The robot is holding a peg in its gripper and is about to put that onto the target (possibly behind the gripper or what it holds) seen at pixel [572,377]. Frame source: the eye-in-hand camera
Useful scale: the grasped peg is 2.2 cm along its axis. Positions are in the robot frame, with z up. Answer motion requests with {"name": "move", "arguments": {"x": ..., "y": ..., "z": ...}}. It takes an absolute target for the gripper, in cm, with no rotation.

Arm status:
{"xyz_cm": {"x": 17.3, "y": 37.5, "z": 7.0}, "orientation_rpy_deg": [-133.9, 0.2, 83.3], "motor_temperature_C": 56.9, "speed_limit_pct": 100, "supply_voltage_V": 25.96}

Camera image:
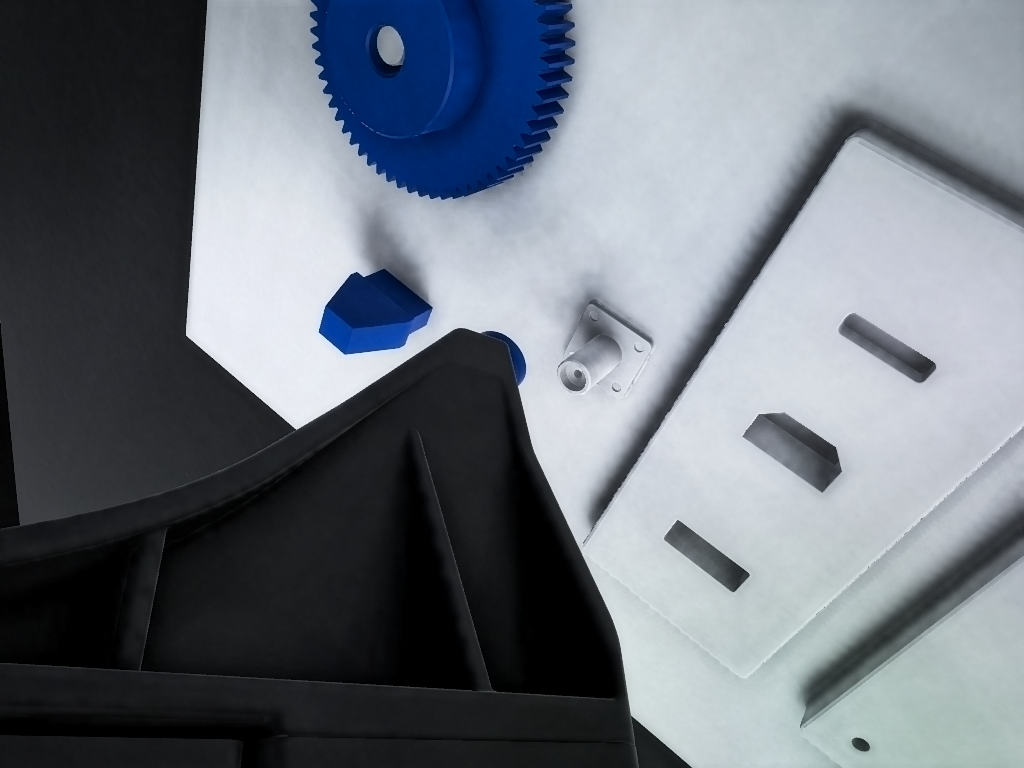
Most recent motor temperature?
56.9 C
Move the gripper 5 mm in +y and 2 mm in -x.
{"name": "move", "arguments": {"x": 17.1, "y": 38.0, "z": 7.0}}
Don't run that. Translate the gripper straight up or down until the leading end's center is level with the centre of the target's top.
{"name": "move", "arguments": {"x": 17.3, "y": 37.5, "z": 6.5}}
